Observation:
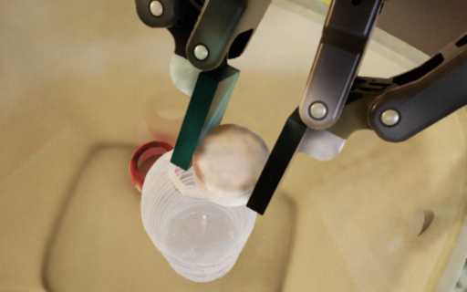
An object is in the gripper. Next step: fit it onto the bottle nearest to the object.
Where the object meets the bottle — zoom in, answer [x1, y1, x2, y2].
[120, 82, 330, 292]
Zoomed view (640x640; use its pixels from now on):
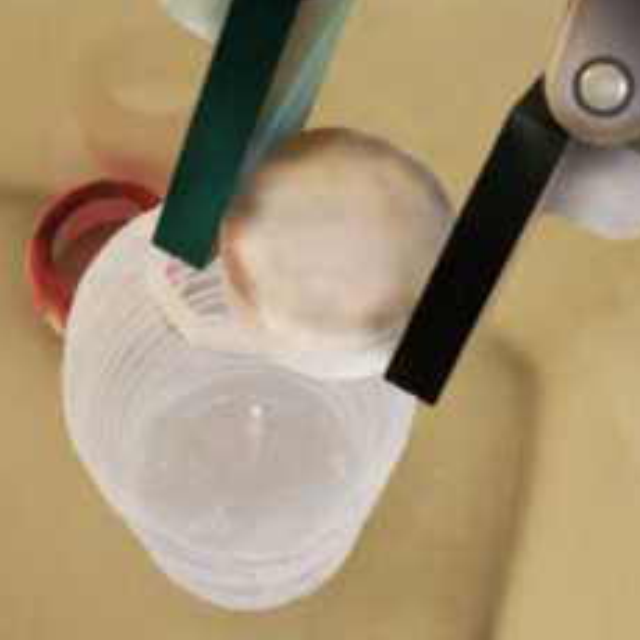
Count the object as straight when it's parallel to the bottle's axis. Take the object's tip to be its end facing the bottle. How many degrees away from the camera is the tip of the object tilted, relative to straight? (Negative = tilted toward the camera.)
-4°
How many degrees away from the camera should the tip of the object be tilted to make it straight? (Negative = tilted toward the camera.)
4°
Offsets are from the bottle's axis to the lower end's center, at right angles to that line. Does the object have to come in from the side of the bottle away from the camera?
No
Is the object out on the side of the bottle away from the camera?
No
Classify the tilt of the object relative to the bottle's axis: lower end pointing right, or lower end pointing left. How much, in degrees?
0°
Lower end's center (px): (334, 275)
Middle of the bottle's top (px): (233, 248)
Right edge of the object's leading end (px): (446, 279)
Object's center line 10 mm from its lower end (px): (338, 240)
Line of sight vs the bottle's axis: 21°
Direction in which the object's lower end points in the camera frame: [-0.06, 0.46, 0.88]
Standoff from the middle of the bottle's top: 4 mm
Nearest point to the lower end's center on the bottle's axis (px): (232, 237)
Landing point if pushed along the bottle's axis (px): (333, 284)
